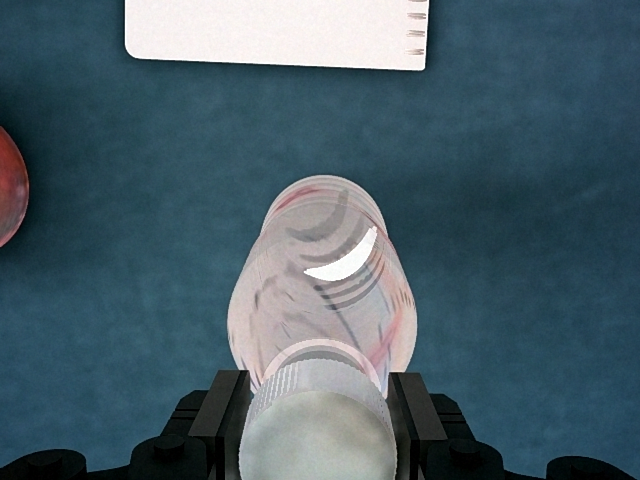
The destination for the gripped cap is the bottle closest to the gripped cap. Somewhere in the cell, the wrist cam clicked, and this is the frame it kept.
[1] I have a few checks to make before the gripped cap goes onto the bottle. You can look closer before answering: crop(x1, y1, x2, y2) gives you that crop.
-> crop(150, 150, 480, 480)
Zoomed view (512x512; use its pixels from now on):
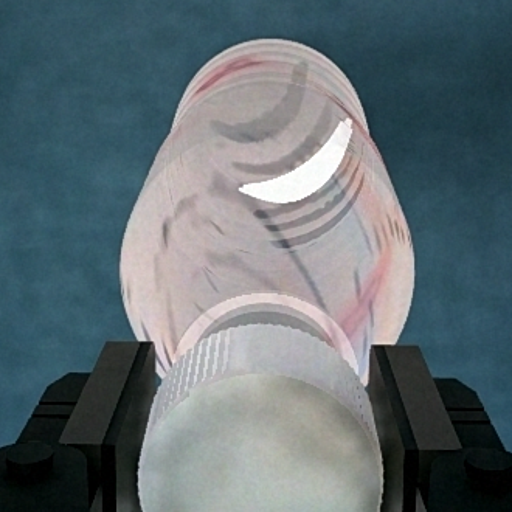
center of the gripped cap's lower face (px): [261, 430]
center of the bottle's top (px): [264, 382]
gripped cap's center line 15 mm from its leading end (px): [260, 478]
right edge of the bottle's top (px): [359, 384]
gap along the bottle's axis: 0.0240 m
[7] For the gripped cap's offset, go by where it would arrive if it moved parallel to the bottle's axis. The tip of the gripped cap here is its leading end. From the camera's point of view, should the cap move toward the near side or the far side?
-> Toward the far side.
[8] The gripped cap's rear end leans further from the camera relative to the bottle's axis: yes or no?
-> no
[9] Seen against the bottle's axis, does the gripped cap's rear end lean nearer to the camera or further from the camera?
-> nearer
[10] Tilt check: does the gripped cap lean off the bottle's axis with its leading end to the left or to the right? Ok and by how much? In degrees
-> 0°
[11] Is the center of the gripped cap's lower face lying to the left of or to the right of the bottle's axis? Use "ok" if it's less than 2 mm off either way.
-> ok
